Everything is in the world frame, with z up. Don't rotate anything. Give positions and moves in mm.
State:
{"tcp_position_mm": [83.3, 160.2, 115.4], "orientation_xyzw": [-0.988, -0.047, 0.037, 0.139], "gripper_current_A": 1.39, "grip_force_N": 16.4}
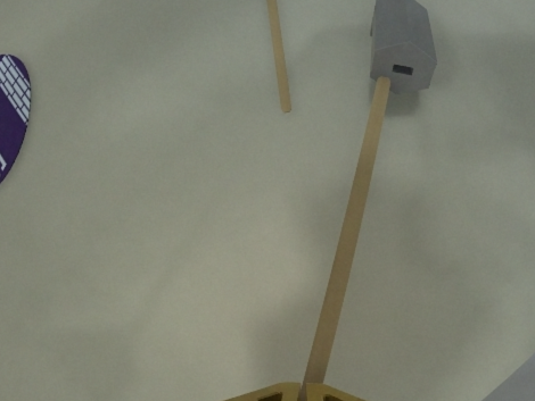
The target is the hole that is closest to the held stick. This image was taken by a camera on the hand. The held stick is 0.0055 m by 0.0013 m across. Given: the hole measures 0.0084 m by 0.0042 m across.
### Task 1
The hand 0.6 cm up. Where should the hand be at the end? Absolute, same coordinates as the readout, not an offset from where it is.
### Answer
[83.3, 160.2, 121.4]
